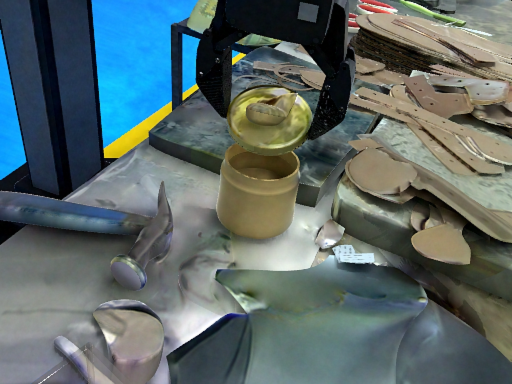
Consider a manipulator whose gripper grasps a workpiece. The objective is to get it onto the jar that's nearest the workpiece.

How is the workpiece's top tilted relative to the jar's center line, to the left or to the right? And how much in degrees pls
Left, 3°
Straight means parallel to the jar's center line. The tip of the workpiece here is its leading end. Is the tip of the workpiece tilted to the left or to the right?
The tip is tilted to the right.
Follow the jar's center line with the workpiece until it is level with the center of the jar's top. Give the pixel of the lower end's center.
(263, 158)
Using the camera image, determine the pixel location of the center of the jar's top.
(262, 158)
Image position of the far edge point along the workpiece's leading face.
(273, 91)
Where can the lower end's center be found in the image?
(269, 121)
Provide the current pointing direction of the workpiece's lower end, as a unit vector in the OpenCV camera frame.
[-0.03, 0.54, 0.84]
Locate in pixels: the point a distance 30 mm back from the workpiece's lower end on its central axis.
(270, 100)
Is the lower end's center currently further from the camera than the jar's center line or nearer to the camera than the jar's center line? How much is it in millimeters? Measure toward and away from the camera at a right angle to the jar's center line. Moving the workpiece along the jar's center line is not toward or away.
0 mm
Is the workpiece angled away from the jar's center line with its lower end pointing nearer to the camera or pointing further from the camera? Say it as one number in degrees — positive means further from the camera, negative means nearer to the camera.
+20
